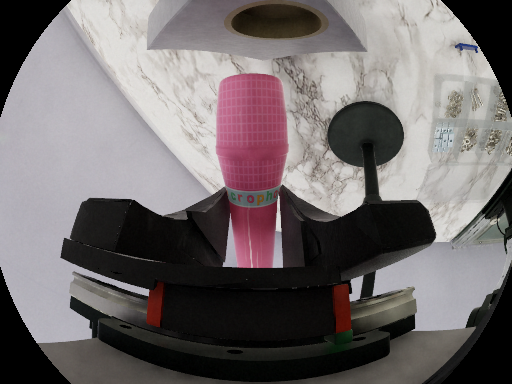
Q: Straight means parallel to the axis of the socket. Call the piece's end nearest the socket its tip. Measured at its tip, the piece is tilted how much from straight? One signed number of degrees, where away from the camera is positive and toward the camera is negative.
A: +4°

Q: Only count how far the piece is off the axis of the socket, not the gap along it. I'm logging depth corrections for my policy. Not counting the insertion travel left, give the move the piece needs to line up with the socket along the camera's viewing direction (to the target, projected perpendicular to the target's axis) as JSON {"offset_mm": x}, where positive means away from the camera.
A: {"offset_mm": -29.4}

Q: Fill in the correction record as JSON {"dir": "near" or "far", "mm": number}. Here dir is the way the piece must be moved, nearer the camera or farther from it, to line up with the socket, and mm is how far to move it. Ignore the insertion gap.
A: {"dir": "near", "mm": 29.4}

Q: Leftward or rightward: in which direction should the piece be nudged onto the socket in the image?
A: Rightward

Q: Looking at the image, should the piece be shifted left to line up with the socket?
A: No

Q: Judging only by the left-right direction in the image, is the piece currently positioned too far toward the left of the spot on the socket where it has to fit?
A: Yes
